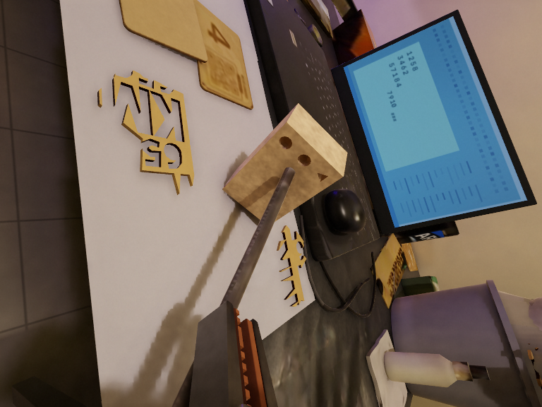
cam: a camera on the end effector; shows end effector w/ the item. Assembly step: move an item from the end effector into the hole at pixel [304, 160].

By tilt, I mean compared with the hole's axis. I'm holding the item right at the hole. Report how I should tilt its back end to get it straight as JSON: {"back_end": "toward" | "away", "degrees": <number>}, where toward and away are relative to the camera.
{"back_end": "toward", "degrees": 8}

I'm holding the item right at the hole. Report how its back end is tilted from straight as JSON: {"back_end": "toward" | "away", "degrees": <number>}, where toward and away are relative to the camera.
{"back_end": "away", "degrees": 8}

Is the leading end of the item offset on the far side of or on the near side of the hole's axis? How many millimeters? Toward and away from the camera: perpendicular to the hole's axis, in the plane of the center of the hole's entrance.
far side, 10 mm

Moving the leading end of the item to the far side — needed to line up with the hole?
no
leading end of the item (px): (289, 171)
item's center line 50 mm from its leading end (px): (263, 230)
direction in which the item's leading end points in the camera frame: [0.34, -0.73, 0.60]
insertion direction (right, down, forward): [0.30, -0.64, 0.71]
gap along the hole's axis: 4 mm
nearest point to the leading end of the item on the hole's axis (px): (302, 163)
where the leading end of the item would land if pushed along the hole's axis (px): (291, 168)
